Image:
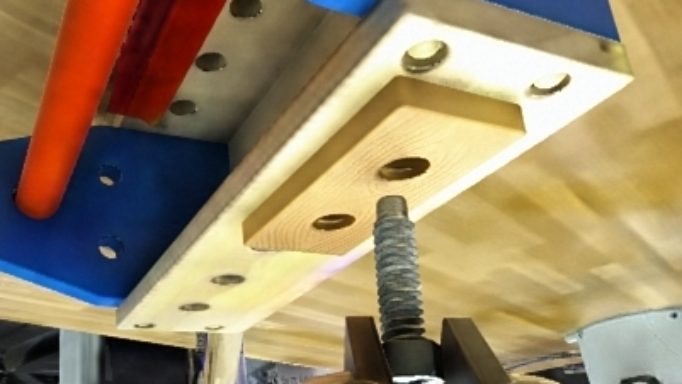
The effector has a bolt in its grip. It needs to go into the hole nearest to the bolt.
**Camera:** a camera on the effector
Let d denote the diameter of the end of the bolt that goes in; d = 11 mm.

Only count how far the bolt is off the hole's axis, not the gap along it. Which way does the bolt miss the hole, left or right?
left

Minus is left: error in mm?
-5 mm

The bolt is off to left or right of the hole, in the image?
Left

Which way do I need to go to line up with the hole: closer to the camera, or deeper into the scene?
Closer to the camera.

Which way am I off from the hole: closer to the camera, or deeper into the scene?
Deeper into the scene.

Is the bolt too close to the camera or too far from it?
Too far

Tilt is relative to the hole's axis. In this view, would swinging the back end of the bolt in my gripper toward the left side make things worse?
Yes

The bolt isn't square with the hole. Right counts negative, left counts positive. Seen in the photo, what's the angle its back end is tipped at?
3°

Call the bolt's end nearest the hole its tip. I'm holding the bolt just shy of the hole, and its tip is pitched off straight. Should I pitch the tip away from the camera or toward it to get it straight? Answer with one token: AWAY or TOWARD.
TOWARD

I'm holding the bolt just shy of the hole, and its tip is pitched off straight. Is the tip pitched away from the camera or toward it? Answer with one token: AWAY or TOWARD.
AWAY
